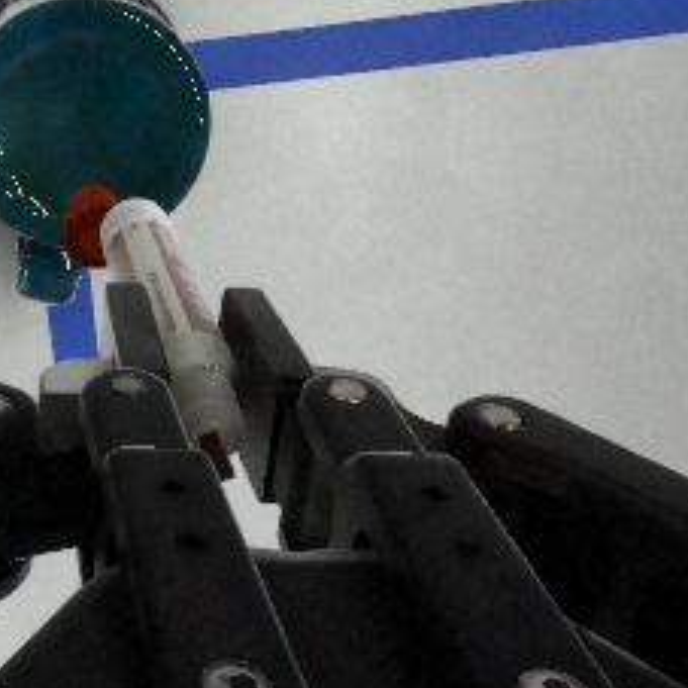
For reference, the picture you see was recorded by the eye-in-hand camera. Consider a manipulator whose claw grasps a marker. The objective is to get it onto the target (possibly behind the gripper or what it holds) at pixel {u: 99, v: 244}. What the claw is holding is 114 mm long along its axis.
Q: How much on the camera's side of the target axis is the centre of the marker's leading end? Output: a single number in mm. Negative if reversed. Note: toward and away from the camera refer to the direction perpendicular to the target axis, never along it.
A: 1
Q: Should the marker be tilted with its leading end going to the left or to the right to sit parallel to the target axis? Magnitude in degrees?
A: Right, 1 deg
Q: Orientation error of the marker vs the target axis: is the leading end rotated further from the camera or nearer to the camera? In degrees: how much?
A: Further, 1 deg
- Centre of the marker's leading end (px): (135, 231)
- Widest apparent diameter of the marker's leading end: 70 px
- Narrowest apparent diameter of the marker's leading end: 66 px
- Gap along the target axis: 0 mm
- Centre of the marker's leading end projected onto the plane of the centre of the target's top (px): (134, 231)
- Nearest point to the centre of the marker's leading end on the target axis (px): (99, 244)
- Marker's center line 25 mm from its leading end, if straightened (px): (146, 268)
